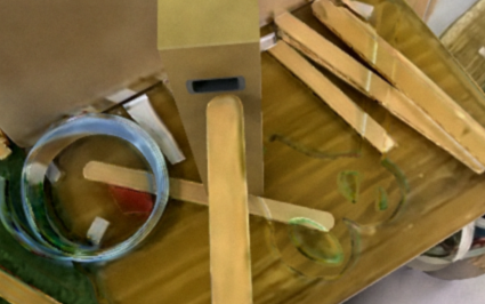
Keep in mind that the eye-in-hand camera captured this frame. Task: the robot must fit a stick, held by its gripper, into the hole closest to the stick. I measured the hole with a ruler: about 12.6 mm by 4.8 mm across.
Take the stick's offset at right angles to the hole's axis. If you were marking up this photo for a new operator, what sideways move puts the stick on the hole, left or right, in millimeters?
Left, 2.1 mm
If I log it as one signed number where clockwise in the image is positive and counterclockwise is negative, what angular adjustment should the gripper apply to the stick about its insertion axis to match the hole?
5.8°
